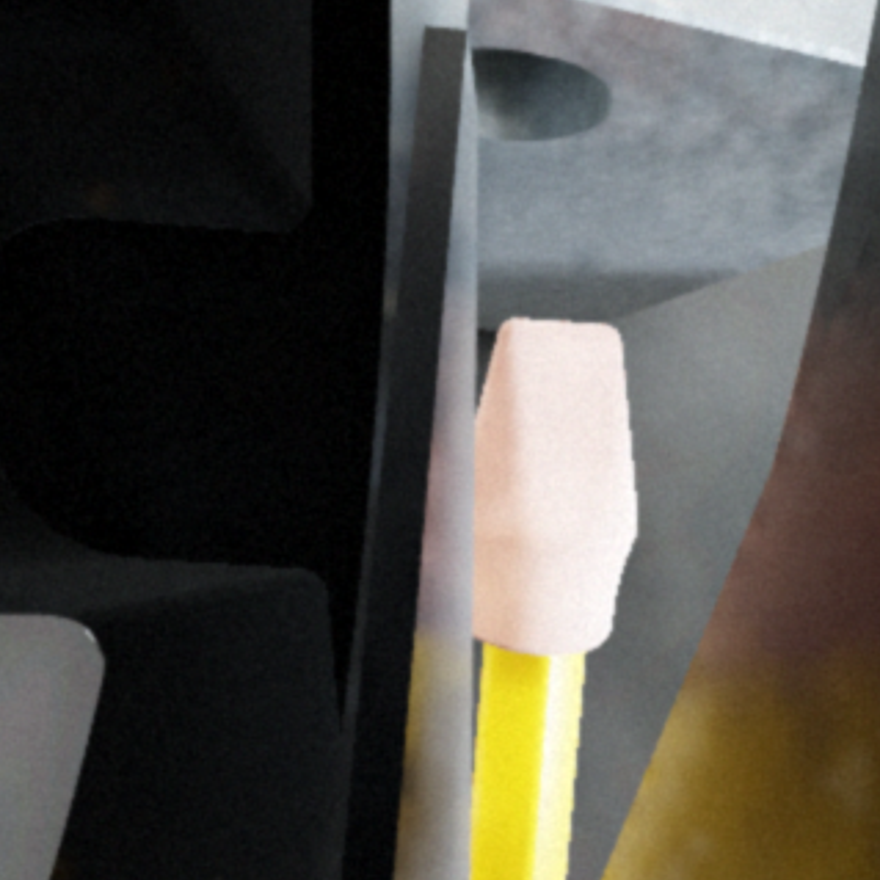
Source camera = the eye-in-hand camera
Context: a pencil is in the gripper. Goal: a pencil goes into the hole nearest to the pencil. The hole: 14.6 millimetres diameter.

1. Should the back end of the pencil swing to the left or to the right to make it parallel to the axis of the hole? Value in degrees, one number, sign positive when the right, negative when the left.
+1
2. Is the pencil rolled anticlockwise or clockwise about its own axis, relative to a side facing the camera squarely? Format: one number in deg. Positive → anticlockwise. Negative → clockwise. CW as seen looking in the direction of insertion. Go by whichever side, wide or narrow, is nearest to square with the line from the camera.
-20
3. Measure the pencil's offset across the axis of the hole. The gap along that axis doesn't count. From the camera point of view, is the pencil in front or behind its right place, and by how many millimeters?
Behind, 8 mm
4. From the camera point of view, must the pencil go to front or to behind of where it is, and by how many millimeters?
To front, 8 mm
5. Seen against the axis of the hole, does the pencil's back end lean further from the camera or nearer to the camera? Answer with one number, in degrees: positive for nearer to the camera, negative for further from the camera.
-12
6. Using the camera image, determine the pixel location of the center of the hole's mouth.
x=505, y=100
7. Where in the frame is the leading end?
x=561, y=321
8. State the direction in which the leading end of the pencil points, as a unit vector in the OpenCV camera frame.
[0.08, -0.99, -0.08]
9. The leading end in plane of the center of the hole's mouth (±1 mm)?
No
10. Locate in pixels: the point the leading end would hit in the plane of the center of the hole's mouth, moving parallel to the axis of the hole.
x=571, y=146
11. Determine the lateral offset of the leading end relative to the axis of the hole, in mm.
9 mm
